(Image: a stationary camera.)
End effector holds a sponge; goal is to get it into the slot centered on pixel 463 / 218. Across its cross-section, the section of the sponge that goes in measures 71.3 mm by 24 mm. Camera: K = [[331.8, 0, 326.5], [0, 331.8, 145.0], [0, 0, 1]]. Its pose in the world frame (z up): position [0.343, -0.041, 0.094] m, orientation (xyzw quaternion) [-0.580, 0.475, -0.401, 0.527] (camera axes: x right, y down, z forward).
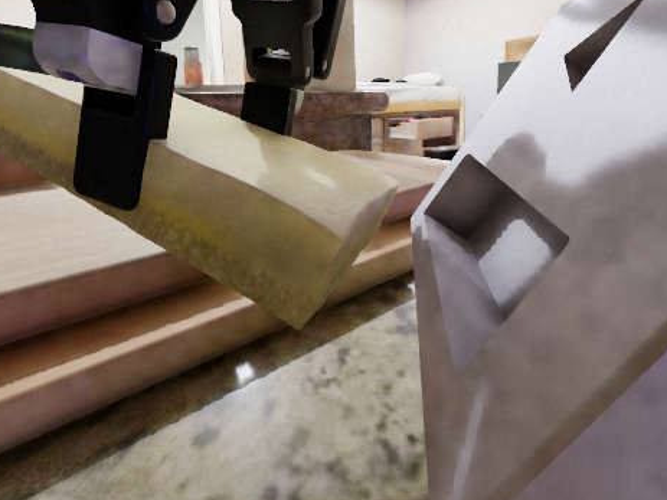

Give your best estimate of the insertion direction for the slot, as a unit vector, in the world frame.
[0.00, -0.84, -0.55]
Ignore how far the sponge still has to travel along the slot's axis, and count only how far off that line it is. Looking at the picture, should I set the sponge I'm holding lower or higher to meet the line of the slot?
higher
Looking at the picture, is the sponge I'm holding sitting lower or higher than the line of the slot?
lower
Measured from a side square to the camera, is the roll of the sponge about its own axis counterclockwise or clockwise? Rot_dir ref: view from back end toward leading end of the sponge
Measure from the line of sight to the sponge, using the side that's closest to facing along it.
Clockwise
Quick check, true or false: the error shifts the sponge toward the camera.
False
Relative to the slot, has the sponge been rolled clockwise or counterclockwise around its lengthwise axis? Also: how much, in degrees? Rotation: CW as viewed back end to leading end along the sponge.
2 degrees counterclockwise
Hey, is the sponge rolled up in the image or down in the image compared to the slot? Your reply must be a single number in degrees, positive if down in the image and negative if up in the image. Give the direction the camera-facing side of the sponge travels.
-2
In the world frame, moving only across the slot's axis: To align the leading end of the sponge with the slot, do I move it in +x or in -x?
-x
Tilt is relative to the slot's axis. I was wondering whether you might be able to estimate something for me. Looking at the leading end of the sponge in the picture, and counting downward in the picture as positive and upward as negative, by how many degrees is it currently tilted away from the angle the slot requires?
-10°
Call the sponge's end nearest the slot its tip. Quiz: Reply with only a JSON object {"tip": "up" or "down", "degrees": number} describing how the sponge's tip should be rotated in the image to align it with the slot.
{"tip": "down", "degrees": 10}
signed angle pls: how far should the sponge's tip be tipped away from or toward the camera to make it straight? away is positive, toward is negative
+13°
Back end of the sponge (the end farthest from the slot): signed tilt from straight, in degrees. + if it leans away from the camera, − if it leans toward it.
13°
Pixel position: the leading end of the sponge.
[370, 234]
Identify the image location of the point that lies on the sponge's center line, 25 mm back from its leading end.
[293, 198]
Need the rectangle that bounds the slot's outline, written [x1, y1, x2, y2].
[423, 151, 579, 379]
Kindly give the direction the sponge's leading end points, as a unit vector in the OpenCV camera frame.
[0.88, 0.34, -0.32]
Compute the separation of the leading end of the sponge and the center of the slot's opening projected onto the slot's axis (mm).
14.5
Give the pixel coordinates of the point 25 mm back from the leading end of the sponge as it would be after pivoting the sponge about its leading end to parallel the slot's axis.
[296, 184]
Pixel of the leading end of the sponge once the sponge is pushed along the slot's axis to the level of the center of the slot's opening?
[415, 264]
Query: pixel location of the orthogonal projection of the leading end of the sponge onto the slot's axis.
[410, 184]
